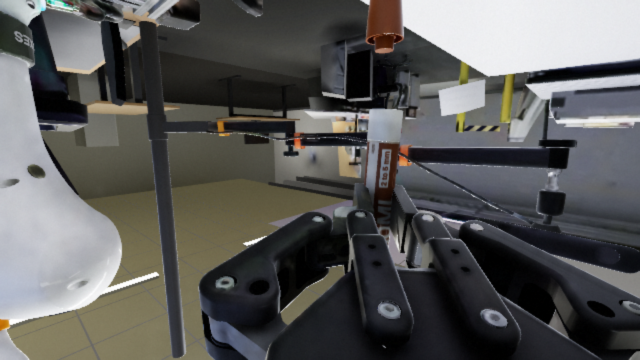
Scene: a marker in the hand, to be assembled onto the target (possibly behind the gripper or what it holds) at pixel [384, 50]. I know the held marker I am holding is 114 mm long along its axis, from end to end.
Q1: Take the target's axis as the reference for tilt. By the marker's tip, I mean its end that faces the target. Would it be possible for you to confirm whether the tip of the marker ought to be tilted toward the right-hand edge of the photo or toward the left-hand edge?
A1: It ought to be tilted toward the left-hand edge.

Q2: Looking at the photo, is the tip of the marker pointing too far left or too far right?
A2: It's pointing too far right.

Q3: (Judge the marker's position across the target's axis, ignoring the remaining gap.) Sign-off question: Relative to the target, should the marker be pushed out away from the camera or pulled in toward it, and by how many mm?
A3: In toward the camera, 7.5 mm

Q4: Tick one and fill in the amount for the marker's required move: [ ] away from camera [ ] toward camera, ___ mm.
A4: Toward camera, 7.5 mm

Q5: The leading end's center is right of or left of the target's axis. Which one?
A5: right

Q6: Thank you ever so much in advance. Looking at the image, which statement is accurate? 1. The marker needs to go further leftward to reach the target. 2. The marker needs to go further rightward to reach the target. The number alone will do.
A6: 1

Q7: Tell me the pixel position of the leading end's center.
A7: (386, 109)

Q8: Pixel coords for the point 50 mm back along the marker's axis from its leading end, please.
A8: (377, 199)

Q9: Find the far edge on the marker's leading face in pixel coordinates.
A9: (386, 110)

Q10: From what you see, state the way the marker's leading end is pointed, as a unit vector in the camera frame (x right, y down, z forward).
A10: [0.05, -0.98, -0.19]

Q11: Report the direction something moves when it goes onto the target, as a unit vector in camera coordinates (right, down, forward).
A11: [-0.01, -0.99, -0.16]

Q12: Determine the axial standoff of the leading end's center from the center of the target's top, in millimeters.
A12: 28.5 mm

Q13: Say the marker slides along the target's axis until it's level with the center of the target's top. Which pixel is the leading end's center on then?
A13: (387, 54)
